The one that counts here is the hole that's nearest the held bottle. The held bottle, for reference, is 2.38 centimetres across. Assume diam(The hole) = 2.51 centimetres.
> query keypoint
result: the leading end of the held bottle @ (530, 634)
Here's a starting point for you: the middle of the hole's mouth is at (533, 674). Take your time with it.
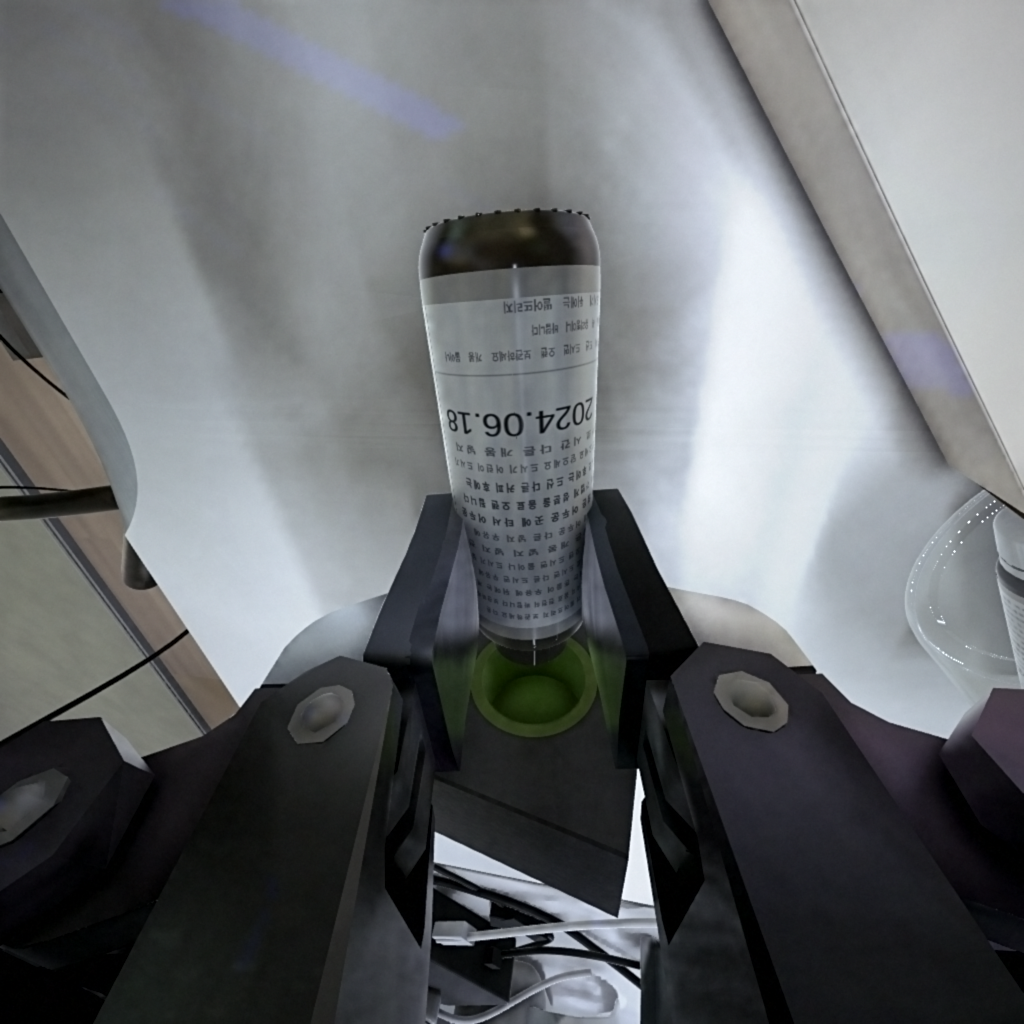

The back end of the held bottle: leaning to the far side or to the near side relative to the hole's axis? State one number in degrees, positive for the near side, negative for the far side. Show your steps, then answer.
If it were straight, the held bottle would be seen about 43° from end-on
It's seen about 44° from end-on
Its back end leans 44 - 43 = 1° to the far side, so its leading end points to the near side
Answer: -1
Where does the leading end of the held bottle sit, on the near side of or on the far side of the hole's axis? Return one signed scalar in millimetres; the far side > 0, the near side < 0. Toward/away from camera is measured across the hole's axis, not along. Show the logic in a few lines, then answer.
Leading end at (530, 634), hole at (533, 674)
Gap along the axis ≈ 17.1 mm
Pushed straight in, it lands at (533, 686)
Its miss has a component of 11.9 px to the near side
Scale that way ≈ 3.61 px/mm
Offset = 11.9 / 3.61 = 3.3 mm
Answer: -3.3
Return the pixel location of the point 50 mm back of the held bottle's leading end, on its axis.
(516, 398)
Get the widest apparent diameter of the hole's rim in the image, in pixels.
104 px
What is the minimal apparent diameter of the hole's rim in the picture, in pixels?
88 px
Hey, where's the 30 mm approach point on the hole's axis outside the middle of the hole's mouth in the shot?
(527, 577)
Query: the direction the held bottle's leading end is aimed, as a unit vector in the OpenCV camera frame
[0.07, 0.88, 0.48]
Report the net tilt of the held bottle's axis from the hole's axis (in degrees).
0°
